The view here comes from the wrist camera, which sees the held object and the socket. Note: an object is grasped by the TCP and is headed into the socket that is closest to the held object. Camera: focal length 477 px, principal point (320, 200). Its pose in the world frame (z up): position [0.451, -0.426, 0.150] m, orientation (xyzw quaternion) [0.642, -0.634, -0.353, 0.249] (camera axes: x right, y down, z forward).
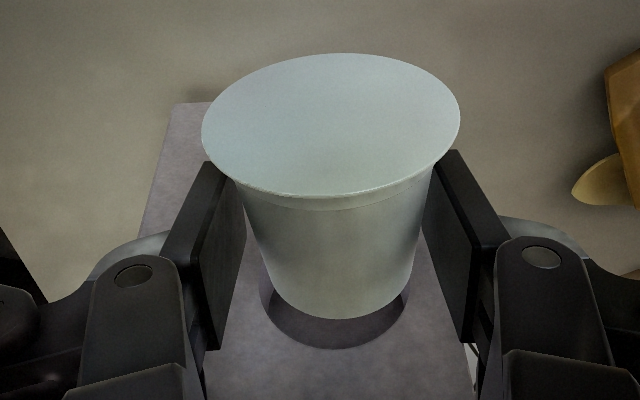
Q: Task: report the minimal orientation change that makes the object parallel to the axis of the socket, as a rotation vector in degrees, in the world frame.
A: [0, -8, -3]
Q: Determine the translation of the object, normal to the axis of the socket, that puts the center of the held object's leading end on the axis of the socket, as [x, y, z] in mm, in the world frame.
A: [0.0, 1.8, 0.4]
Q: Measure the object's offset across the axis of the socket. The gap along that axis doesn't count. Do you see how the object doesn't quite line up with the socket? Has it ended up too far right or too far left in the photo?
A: It's ended up too far right.
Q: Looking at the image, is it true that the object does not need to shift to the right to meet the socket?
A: Yes
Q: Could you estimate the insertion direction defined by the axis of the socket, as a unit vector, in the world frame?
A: [-1.00, 0.00, 0.00]
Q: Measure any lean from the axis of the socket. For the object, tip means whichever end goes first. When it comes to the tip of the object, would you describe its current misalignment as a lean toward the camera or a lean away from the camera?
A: Toward
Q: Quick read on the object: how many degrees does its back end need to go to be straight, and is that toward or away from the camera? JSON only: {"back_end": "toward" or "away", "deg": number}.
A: {"back_end": "toward", "deg": 8.0}
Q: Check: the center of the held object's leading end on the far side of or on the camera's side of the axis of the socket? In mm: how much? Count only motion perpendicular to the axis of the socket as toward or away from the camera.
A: Far side, 0.1 mm
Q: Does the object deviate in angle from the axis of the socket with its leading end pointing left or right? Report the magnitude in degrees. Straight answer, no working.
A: Right, 1.3°
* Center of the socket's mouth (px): (333, 276)
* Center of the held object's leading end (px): (339, 258)
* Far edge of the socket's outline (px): (331, 216)
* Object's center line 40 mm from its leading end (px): (329, 129)
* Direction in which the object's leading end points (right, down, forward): [0.08, 0.74, 0.67]
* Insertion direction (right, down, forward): [0.05, 0.64, 0.77]
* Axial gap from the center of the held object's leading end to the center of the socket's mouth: 8.7 mm
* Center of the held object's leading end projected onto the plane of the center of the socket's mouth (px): (340, 275)
